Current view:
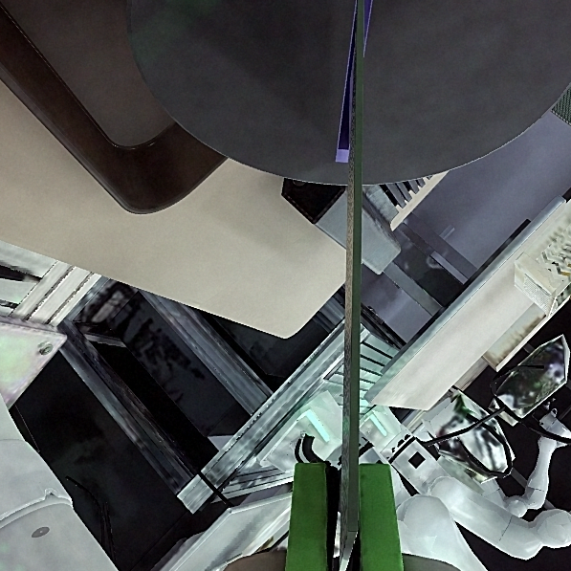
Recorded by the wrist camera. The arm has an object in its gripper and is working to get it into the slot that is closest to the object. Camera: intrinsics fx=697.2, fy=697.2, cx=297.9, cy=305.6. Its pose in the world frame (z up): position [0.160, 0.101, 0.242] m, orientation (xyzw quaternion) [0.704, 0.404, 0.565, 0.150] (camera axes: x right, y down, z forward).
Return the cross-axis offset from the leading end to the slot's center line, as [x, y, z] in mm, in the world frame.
[-3.1, 0.0, 0.0]
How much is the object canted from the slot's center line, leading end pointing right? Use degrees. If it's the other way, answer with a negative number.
0
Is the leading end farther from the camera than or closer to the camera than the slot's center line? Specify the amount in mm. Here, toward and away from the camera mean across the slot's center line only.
3 mm farther
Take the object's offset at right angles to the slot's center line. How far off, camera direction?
3 mm too far from the camera.
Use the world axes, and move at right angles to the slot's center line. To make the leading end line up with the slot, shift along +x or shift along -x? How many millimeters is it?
3 mm -x
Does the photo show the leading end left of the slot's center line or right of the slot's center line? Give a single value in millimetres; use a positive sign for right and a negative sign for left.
0
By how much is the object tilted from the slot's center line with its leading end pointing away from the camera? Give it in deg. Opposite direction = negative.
2
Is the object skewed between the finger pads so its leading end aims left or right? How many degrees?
2° right
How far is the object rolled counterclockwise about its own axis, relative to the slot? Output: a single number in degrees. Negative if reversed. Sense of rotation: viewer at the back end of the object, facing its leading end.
4
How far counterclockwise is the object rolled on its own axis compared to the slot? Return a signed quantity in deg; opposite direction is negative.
4
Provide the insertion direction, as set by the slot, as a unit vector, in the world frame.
[0.00, 0.71, -0.71]
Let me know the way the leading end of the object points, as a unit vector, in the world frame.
[0.03, 0.71, -0.71]
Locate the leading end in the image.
(354, 102)
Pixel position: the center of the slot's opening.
(355, 61)
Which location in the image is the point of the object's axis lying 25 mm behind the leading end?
(353, 176)
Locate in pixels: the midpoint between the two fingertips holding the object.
(343, 502)
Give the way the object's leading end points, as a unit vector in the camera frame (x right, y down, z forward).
[0.05, -0.91, 0.42]
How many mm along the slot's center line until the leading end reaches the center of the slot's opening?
12 mm
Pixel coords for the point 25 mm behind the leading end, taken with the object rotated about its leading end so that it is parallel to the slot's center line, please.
(353, 177)
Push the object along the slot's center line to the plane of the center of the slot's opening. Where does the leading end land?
(355, 69)
